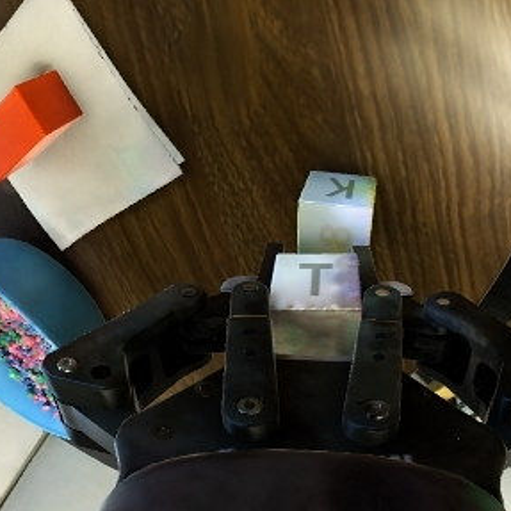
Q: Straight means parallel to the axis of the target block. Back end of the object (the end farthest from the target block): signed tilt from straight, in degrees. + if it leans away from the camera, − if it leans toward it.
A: -3°
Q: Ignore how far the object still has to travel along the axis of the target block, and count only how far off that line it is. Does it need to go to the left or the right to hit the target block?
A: right
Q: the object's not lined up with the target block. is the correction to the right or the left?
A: to the right
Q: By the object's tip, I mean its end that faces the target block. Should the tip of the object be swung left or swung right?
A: It should be swung right.
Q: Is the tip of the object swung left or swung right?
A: It's swung left.
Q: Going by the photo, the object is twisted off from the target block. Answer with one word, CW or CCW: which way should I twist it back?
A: CW
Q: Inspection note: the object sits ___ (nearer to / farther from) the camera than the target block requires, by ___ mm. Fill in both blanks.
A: Farther from, 10 mm
